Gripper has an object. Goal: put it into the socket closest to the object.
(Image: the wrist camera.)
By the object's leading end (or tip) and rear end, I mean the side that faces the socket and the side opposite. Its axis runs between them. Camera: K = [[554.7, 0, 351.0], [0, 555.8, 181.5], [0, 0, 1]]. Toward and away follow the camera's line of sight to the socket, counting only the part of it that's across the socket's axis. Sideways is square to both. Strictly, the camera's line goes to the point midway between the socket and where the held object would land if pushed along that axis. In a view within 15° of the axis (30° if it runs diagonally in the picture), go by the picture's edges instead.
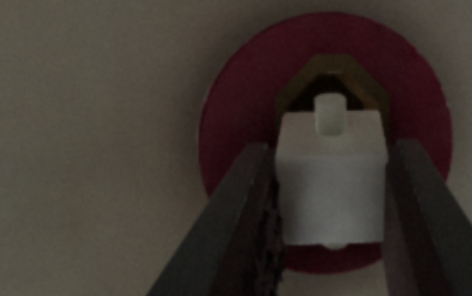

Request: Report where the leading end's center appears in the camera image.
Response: [332, 152]
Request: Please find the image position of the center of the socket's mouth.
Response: [334, 148]
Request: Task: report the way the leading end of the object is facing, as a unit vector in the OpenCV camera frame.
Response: [-0.03, -0.51, 0.86]
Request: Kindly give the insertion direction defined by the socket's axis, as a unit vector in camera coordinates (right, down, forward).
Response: [-0.29, -0.16, 0.94]
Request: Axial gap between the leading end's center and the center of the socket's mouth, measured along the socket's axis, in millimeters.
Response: 7 mm
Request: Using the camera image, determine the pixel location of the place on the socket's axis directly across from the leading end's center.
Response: [344, 152]
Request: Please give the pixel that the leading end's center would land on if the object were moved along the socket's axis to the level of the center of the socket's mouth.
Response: [323, 148]
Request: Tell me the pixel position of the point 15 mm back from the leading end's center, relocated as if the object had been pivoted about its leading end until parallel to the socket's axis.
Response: [356, 162]
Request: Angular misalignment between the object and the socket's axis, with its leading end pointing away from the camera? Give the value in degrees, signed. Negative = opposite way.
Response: 5
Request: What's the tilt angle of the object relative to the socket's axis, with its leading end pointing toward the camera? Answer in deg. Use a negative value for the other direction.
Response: -5
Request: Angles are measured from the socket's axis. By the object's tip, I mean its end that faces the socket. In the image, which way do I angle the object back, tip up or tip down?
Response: Tip down
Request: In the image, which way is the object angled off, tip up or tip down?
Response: Tip up
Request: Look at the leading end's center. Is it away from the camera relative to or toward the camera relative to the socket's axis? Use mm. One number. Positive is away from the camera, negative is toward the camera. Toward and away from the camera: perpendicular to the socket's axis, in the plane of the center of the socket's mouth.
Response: -2
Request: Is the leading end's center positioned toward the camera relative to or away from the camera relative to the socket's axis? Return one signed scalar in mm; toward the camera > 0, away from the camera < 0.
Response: 2
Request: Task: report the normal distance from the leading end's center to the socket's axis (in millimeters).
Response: 2 mm
